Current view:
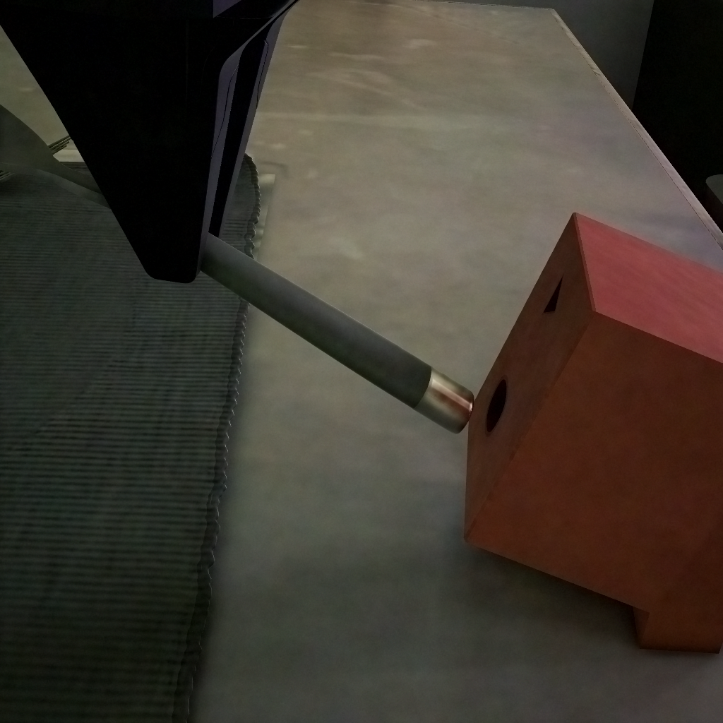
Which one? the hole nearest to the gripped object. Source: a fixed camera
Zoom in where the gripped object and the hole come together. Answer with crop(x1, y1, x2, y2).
crop(240, 230, 600, 590)
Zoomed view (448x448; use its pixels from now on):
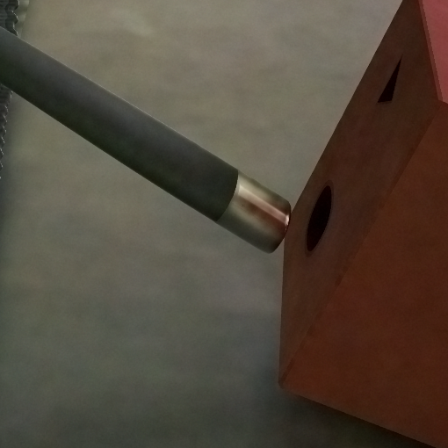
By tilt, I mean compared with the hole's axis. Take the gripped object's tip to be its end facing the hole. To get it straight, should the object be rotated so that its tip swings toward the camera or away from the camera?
Toward the camera
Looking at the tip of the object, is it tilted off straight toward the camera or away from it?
Away
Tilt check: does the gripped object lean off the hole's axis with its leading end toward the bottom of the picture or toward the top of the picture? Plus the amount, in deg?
down, 7.7°
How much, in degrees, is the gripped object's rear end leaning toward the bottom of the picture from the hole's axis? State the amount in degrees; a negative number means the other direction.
-7.7
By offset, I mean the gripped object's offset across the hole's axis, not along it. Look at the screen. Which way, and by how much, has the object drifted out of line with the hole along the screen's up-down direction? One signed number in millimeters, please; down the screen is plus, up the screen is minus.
+4.6 mm
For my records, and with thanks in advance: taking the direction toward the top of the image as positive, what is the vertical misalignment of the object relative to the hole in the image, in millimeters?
-4.6 mm
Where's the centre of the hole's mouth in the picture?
[319, 218]
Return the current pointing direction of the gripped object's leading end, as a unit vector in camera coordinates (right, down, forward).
[0.86, 0.49, 0.14]
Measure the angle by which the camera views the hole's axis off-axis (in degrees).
77.6°
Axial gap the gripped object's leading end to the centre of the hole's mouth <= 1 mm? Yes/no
no
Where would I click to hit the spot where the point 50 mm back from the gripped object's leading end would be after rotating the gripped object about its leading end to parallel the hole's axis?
[37, 133]
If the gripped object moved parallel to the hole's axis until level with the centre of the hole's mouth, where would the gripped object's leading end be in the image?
[310, 240]
